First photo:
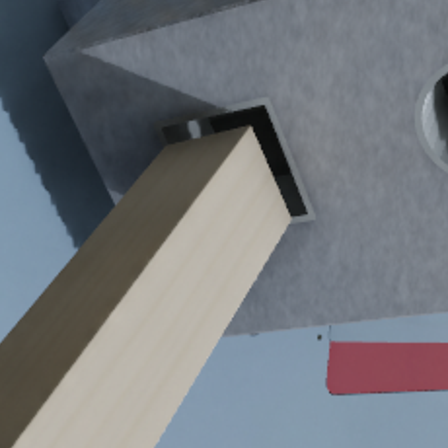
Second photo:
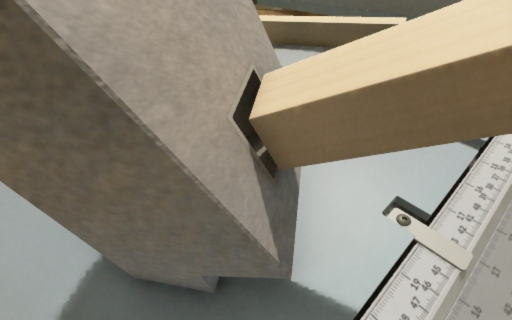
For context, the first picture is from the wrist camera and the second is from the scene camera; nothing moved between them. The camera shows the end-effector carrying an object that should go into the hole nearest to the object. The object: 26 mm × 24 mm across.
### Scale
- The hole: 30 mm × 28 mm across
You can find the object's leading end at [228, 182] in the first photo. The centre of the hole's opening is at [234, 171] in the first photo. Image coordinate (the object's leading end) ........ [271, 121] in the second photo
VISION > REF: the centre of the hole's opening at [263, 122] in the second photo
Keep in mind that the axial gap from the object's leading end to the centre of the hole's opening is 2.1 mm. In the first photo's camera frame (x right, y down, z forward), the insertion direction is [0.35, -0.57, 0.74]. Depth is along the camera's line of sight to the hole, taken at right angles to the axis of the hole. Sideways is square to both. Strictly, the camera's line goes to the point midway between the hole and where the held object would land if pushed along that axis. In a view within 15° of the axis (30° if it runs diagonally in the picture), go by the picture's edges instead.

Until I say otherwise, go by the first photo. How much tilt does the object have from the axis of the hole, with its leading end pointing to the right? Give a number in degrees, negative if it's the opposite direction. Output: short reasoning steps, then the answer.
Leading end at [228, 182]
50 mm back along its center line: [142, 302]
If it were straight, that would be at [150, 306]
The difference has a component of 8.6 px to the left
At about 4.84 px/mm, that's 8.6 / 4.84 = 1.8 mm
Its back end leans asin(1.8 / 50) = 2° that way, so its leading end points to the right
Answer: 2
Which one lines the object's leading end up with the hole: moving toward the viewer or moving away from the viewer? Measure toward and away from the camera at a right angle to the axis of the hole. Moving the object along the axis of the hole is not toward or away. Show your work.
The first photo: leading end at [228, 182], hole at [234, 171]
The second photo: leading end at [271, 121], hole at [263, 122]
Let g be the gap along the axis, d the offset away from the first photo's camera, and s the offset to the right in the first photo
s ≈ 0.2 mm
In the first photo it looks 3.0 mm out along the axis: 0.6 g + 0.8 d = 3.0
In the second photo it looks 2.8 mm out along the axis: 0.92 g + 0.38 d + 0.12 s = 2.8
Solving: g = 2.1 mm, d = 2.2 mm
Answer: Toward
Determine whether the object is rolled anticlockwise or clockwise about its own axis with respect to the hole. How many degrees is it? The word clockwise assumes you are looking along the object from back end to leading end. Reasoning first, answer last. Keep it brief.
Across its leading end, its midline runs from [207, 134] to [249, 227]
Matched to the hole, that would run from [209, 134] to [247, 227]
So it's rolled about 2° anticlockwise
Answer: Anticlockwise, 2°
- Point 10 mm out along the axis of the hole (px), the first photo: [220, 192]
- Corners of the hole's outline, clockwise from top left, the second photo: [253, 68], [283, 126], [274, 180], [232, 117]
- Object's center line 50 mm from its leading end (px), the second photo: [443, 76]
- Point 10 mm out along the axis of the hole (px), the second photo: [289, 114]
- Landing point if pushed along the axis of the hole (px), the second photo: [266, 123]
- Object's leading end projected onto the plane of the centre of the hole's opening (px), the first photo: [231, 177]
